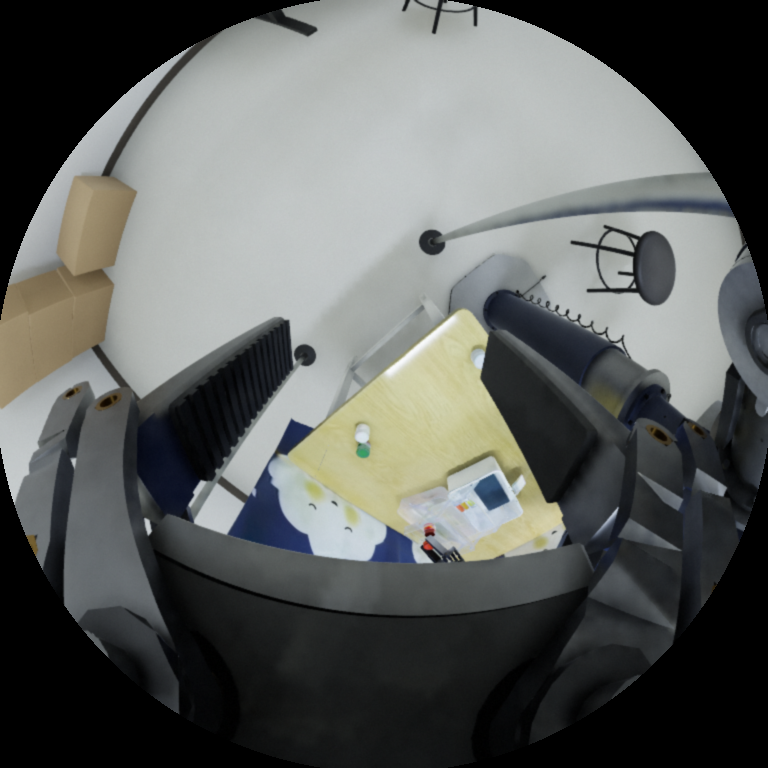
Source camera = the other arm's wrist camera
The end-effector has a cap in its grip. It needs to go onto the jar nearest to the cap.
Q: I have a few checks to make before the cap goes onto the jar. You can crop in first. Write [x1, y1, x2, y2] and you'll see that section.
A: [370, 500, 470, 600]
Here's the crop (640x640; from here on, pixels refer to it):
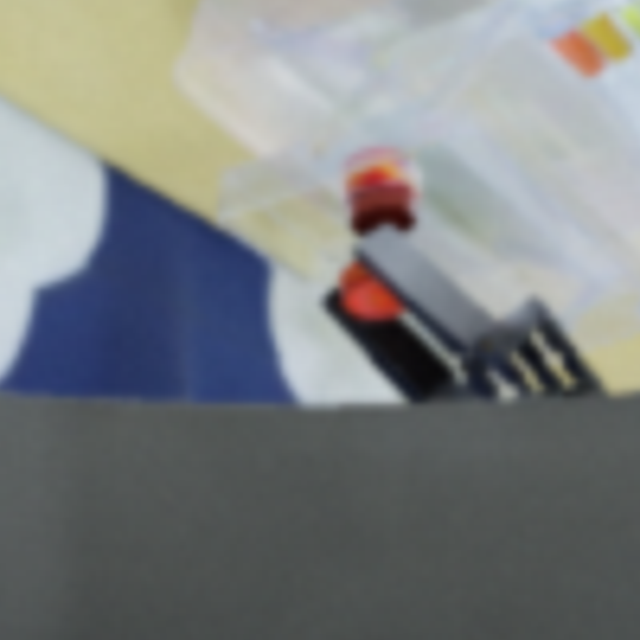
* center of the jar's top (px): (383, 222)
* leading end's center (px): (378, 276)
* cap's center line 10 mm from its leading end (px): (380, 296)
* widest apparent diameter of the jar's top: 67 px
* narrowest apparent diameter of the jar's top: 32 px
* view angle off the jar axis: 60 degrees

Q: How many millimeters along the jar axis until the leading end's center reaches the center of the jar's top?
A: Can't tell exactly at this size: about 1 to 77 mm. A closer look would settle it.
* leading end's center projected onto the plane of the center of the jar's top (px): (376, 240)
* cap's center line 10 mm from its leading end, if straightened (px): (380, 296)
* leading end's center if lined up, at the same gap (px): (386, 259)

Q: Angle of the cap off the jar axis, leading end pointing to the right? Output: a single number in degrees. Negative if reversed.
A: -1

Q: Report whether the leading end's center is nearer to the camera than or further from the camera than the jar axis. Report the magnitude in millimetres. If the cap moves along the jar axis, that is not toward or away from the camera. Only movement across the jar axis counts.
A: Can't tell exactly from this view: somewhere between 1.0 mm nearer and 22.0 mm further. A closer look or another angle would help.

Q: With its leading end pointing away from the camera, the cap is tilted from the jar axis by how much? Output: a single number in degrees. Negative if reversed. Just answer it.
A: 3
